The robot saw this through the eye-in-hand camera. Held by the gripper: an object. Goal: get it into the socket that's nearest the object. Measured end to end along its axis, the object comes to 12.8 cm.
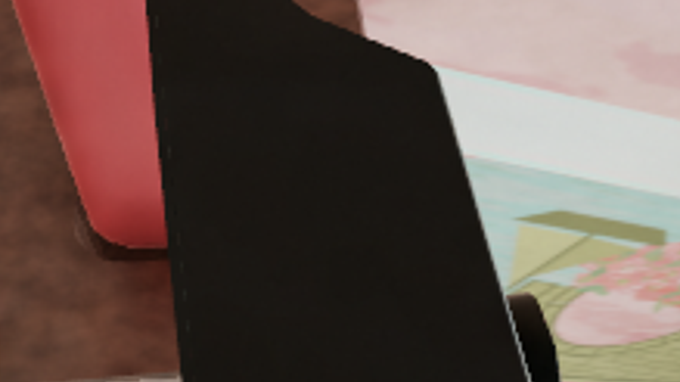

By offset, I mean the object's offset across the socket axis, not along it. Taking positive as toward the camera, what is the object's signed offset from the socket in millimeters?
+3.8 mm
